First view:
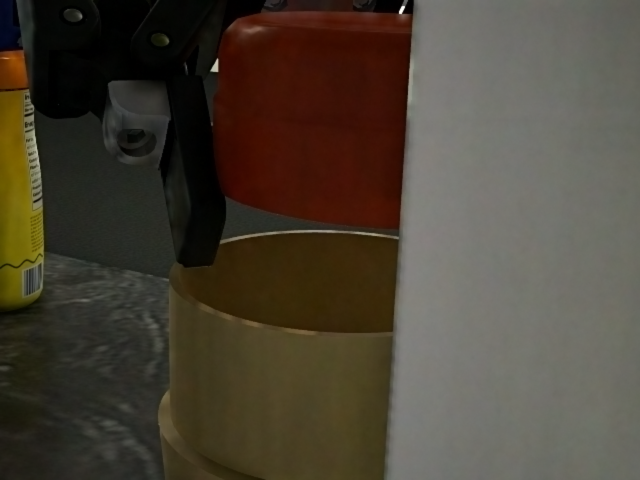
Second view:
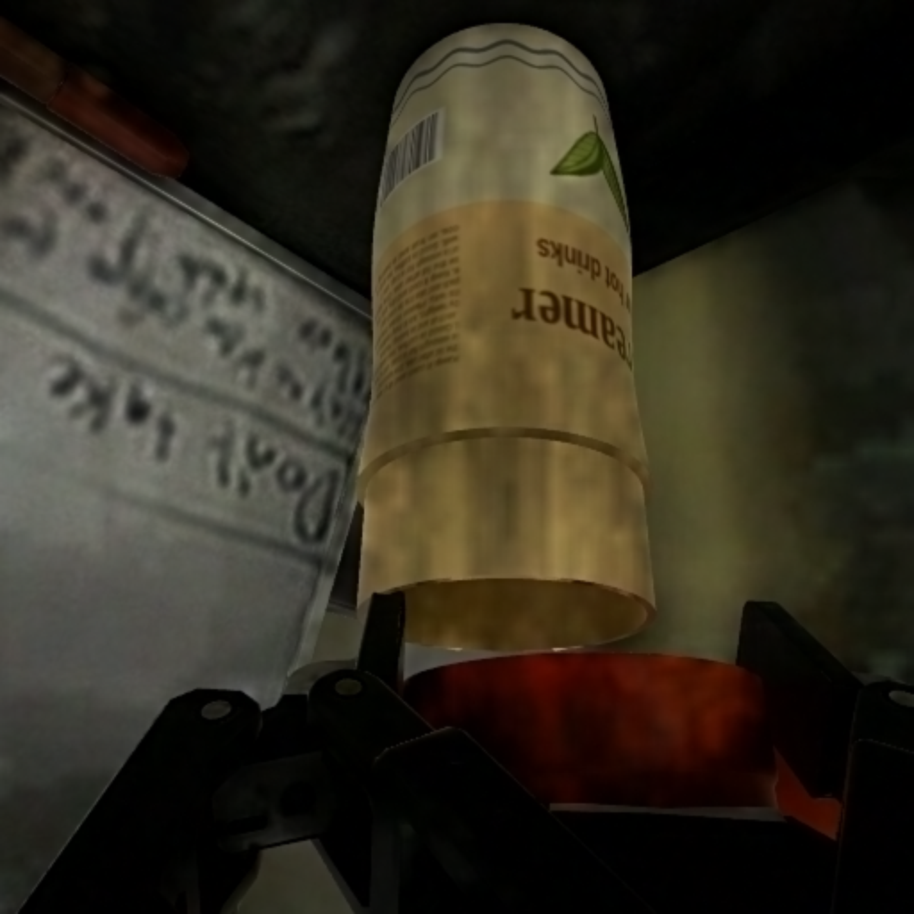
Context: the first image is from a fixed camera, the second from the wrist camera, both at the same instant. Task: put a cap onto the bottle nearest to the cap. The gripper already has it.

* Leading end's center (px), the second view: (575, 689)
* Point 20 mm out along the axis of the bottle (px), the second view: (504, 711)
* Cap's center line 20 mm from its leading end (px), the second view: (581, 793)
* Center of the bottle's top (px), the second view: (502, 621)
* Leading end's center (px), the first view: (387, 185)
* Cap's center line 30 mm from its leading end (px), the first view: (395, 43)
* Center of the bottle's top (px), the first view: (334, 274)
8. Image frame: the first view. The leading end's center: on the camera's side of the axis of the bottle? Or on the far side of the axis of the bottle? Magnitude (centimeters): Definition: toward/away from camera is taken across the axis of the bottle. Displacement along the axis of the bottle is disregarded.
Far side, 1.33 cm
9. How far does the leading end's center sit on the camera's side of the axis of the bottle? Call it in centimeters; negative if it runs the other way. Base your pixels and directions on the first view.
-1.33
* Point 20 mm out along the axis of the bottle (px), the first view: (338, 179)
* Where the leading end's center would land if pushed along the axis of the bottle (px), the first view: (383, 258)
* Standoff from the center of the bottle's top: 1.63 cm
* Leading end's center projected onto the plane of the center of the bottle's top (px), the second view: (570, 613)
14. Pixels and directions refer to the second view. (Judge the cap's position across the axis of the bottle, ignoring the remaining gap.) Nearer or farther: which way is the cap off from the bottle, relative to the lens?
Nearer
